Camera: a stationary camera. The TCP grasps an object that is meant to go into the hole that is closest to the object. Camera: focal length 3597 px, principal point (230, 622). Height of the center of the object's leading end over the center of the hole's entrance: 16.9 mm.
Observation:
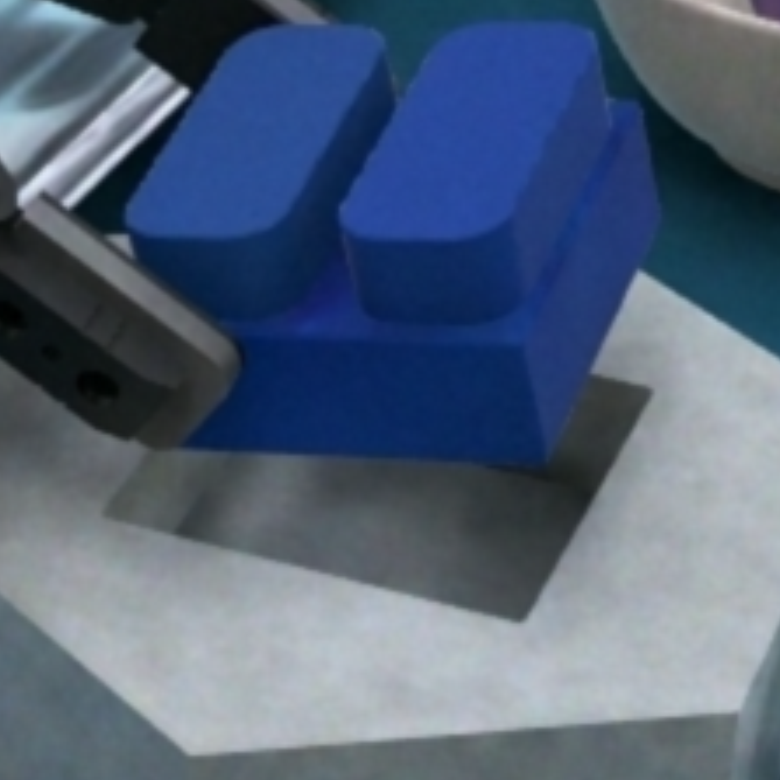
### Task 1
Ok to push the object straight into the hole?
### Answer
No. Swing the object's top 13.0 degrees right, pivoting on its lower end. Move the object 2.8 mm left and 5.8 mm closer to the camera. Then guide it straight in.
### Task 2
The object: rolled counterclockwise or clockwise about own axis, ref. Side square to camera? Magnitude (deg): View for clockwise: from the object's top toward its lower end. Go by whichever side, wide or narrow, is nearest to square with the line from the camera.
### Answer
clockwise, 25.9 degrees
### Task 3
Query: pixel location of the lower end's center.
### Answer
(408, 336)
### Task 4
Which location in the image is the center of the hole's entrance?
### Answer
(384, 450)
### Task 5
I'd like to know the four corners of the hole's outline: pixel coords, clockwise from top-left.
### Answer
(260, 297), (655, 388), (524, 624), (99, 516)
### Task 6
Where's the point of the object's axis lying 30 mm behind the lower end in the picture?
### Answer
(369, 166)
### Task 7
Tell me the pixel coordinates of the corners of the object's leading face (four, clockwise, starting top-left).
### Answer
(284, 213), (664, 223), (549, 474), (145, 452)
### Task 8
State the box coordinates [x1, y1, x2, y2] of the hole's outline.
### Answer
[99, 297, 655, 624]
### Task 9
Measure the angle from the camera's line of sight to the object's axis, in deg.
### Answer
55.5 degrees
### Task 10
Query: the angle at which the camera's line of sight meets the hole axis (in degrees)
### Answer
54.6 degrees
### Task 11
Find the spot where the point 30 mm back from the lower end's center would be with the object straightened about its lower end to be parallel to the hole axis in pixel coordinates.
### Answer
(417, 160)
